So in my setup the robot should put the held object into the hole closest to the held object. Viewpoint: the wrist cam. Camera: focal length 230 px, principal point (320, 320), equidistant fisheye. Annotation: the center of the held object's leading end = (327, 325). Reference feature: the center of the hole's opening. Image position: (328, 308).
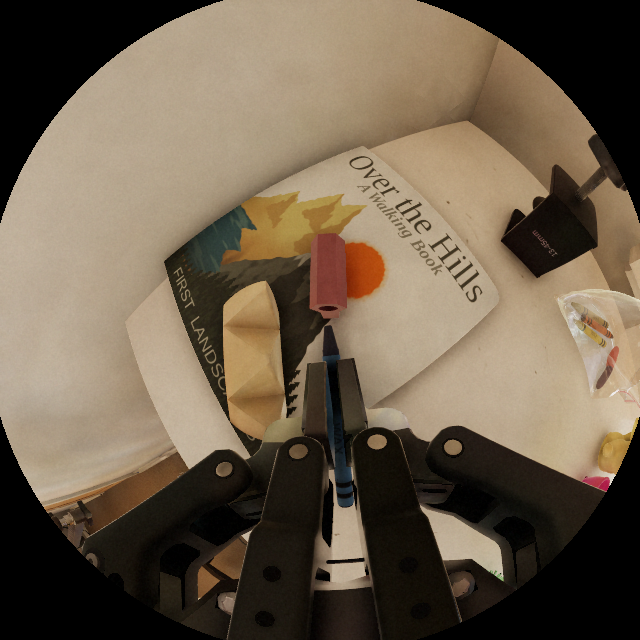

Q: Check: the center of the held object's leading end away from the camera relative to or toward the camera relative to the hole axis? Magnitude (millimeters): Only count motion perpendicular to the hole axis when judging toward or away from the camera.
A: toward, 1.7 mm
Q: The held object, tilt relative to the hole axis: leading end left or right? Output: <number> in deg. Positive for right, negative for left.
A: -6
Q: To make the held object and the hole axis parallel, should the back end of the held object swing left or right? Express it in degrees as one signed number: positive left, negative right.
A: 6
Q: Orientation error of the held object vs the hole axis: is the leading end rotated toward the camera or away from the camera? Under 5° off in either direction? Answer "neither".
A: neither
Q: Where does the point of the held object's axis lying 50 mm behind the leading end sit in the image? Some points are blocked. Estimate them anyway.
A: (339, 439)
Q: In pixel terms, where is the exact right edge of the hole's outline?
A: (337, 308)
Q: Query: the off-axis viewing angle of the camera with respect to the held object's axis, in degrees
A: 81°
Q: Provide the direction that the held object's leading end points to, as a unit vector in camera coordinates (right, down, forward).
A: [-0.10, -0.98, 0.19]
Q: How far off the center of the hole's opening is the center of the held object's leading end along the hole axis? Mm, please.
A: 8.1 mm
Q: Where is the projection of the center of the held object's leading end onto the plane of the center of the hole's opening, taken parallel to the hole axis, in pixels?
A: (327, 307)
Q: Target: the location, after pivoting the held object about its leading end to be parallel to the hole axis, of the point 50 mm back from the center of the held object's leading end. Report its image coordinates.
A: (326, 440)
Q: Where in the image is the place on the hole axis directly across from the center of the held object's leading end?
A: (328, 326)
